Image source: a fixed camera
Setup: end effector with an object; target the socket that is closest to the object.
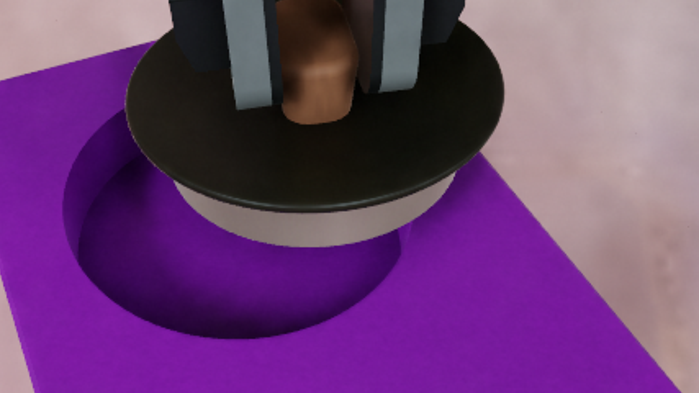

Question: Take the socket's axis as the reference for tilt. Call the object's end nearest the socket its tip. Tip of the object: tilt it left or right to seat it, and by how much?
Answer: Left by 4°
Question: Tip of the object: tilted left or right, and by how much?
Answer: Right by 4°
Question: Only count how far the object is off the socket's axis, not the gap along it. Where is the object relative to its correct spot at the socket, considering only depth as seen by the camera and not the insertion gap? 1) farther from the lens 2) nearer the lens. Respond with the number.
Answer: 1
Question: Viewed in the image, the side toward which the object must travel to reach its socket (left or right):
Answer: Left
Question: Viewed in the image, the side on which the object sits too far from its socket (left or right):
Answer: Right
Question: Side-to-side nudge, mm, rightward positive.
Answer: -12.6 mm
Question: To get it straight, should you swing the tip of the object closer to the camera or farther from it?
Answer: farther
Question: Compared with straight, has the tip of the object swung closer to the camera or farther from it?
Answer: closer
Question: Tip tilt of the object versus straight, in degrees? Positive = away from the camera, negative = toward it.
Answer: -6°
